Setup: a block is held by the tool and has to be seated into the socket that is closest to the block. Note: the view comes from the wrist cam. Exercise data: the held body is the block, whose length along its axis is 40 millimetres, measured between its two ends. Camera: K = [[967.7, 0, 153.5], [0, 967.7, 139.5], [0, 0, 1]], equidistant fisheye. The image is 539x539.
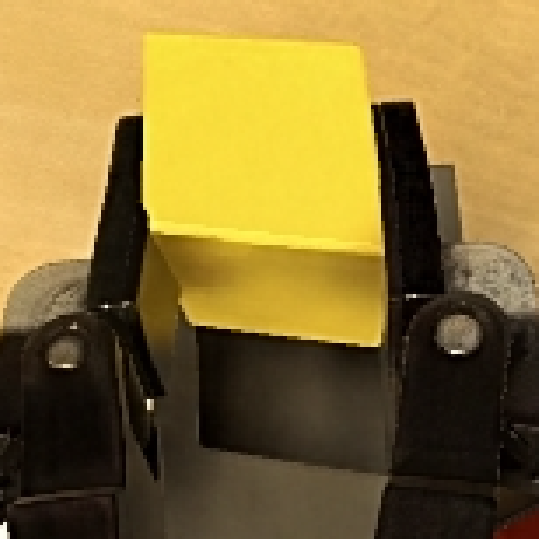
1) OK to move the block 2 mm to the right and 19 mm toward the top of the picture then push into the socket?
No. That move goes the wrong way. Tilt the block's rear end 7° to the right and 6° toward the bottom of the picture, pivoting on its leading end. Shift the block 2 mm to the right and 19 mm toward the bottom of the picture. Then push it straight in.

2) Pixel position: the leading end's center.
[279, 246]

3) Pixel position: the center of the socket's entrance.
[295, 362]

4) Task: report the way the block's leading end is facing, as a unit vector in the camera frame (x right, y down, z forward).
[0.19, 0.49, 0.85]

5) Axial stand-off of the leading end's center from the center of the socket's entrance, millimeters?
Hard to tell when looking along the axis: about 2 to 20 mm. A side view would help.

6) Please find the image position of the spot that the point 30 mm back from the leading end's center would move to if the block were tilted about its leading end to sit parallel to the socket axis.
[290, 181]

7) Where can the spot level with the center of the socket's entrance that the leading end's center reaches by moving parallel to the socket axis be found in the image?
[277, 256]
